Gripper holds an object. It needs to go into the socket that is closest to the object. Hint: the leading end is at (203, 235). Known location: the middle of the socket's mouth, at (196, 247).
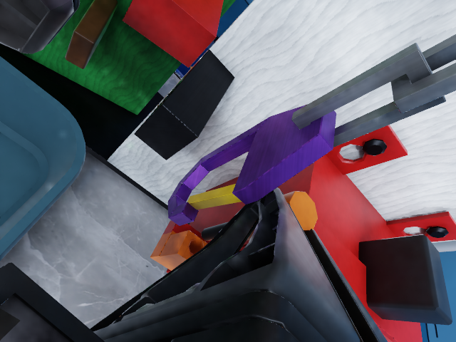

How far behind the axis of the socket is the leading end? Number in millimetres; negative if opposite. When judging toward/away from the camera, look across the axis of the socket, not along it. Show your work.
Leading end at (203, 235), socket at (196, 247)
Gap along the axis ≈ 10.1 mm
Pushed straight in, it lands at (194, 237)
Its miss has a component of 0.2 px toward the viewer
Scale that way ≈ 1.32 px/mm
Offset = 0.2 / 1.32 = 0.2 mm
=> -0.2
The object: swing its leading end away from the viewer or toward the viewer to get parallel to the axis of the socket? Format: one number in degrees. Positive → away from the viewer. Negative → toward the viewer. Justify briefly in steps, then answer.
If it were straight, the object would be seen about 36° from end-on
It's seen about 30° from end-on
Its back end leans 36 - 30 = 6° toward the viewer, so its leading end points away from the viewer
=> -6
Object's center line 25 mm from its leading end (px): (226, 229)
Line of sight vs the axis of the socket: 34 degrees
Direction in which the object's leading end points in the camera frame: [-0.57, 0.31, 0.76]
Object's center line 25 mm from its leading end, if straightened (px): (230, 228)
